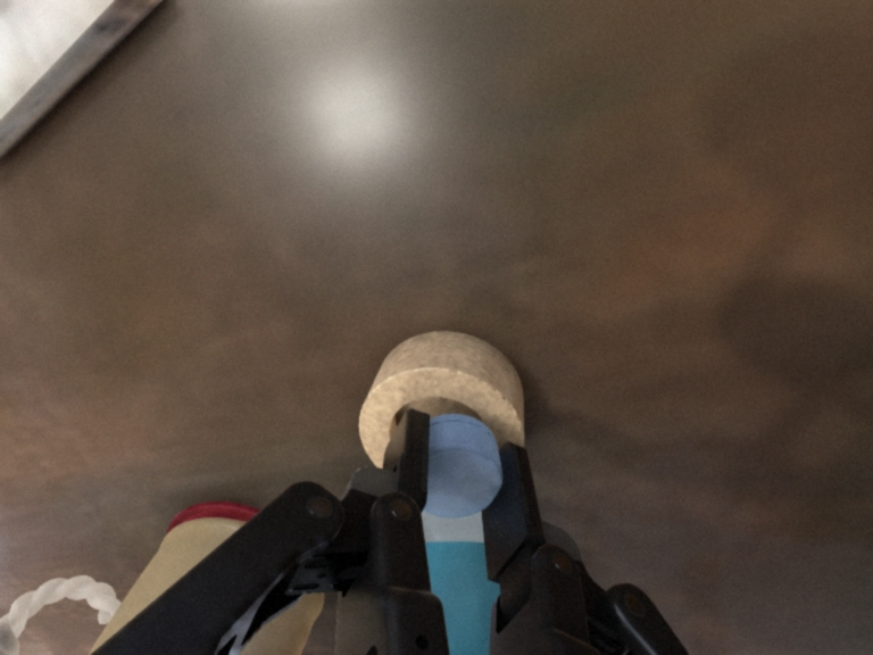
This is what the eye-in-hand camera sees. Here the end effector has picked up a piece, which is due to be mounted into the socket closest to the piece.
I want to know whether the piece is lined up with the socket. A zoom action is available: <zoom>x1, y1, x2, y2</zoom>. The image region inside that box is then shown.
<zoom>340, 290, 570, 520</zoom>
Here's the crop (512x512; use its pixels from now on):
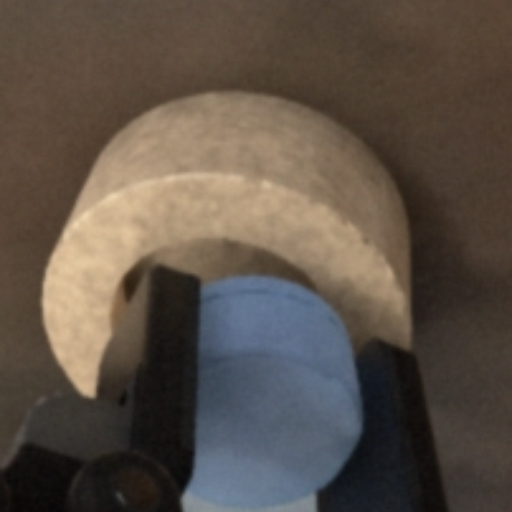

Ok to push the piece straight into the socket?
No. Tilt the piece's tail end 9° left and 4° away from the camera, pivoting on its leading end. Shift the piece 4.8 mm left and 2.6 mm away from the camera. Then slide it straight in.

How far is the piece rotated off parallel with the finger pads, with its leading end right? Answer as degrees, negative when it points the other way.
-1

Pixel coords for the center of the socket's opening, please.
[221, 332]

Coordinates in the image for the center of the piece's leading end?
[248, 358]

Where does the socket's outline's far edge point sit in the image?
[206, 414]

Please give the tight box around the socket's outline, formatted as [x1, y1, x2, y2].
[109, 238, 336, 417]

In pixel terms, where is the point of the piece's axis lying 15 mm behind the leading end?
[254, 430]

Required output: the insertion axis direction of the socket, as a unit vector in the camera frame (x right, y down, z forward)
[0.15, -0.46, 0.87]

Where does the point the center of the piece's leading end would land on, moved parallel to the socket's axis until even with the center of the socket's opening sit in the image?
[254, 326]

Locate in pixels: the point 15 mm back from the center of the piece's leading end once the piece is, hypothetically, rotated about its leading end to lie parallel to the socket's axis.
[235, 432]
